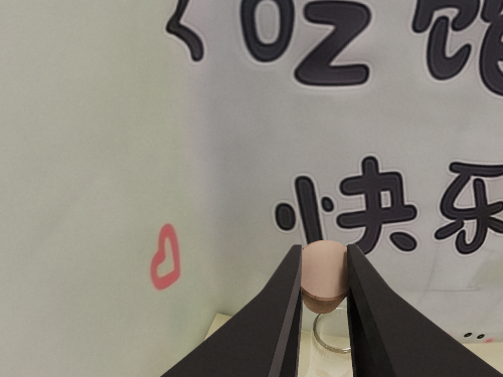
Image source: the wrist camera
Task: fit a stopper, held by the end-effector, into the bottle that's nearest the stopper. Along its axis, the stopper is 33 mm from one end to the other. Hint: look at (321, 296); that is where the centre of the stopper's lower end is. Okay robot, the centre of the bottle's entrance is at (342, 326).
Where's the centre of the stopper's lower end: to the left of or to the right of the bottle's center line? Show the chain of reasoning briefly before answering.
Leading end at (321, 296), bottle at (342, 326)
Gap along the axis ≈ 18.8 mm
Pushed straight in, it lands at (319, 318)
Its miss has a component of 24.0 px to the left
Scale that way ≈ 2.13 px/mm
Offset = 24.0 / 2.13 = 11.3 mm
Answer: Left
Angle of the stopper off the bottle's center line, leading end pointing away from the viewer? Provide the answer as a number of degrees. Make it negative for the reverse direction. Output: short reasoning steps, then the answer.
If it were straight, the stopper would be seen about 36° from end-on
It's seen about 17° from end-on
Its top leans 36 - 17 = 19° toward the viewer, so its leading end points away from the viewer
Answer: 19
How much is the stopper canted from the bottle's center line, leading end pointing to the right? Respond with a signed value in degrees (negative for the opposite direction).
-3
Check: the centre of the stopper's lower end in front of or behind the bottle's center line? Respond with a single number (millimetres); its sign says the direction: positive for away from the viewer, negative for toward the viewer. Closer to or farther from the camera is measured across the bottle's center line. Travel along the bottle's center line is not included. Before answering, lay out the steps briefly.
Leading end at (321, 296), bottle at (342, 326)
Gap along the axis ≈ 18.8 mm
Pushed straight in, it lands at (319, 318)
Its miss has a component of 5.7 px away from the viewer
Scale that way ≈ 1.75 px/mm
Offset = 5.7 / 1.75 = 3.3 mm
Answer: 3.3
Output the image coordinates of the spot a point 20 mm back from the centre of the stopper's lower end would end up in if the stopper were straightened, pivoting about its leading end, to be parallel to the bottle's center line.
(324, 266)
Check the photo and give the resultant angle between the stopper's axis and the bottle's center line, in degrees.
19
